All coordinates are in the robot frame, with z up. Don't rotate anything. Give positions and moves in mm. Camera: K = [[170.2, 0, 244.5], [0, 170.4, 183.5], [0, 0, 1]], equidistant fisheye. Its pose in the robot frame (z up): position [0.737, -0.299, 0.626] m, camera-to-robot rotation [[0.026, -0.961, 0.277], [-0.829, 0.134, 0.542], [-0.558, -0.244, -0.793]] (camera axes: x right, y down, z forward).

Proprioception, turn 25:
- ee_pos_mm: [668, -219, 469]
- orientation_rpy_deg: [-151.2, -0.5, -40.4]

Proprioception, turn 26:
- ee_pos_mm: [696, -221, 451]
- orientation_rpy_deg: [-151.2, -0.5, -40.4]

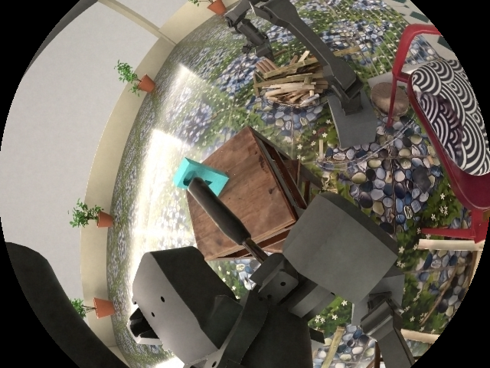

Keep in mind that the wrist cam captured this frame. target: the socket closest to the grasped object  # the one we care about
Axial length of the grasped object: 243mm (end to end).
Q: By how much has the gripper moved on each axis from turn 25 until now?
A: [28, -2, -18]
